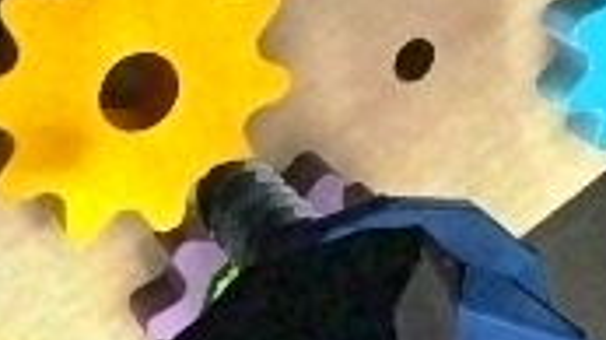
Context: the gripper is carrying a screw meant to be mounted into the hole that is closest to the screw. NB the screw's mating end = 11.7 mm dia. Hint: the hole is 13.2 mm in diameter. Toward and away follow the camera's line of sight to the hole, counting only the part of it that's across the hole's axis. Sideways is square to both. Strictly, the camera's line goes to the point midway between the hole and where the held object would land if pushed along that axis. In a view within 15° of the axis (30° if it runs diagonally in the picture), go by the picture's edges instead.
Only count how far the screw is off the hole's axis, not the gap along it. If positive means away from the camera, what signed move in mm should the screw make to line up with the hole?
-3 mm

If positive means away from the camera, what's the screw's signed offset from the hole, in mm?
+3 mm

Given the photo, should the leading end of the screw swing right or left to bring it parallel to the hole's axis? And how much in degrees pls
1° left

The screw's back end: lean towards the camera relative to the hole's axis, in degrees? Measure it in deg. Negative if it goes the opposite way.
12

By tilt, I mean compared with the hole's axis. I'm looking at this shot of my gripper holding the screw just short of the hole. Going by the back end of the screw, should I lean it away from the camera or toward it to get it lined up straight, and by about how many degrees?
Away from the camera, 12°
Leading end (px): [231, 196]
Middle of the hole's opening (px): [139, 93]
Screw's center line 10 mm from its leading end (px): [257, 225]
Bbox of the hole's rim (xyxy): [99, 52, 178, 131]
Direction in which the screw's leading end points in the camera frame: [-0.25, -0.35, 0.90]
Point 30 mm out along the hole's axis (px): [224, 182]
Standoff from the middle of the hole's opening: 29 mm
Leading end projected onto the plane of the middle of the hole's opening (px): [149, 108]
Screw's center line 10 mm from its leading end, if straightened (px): [267, 234]
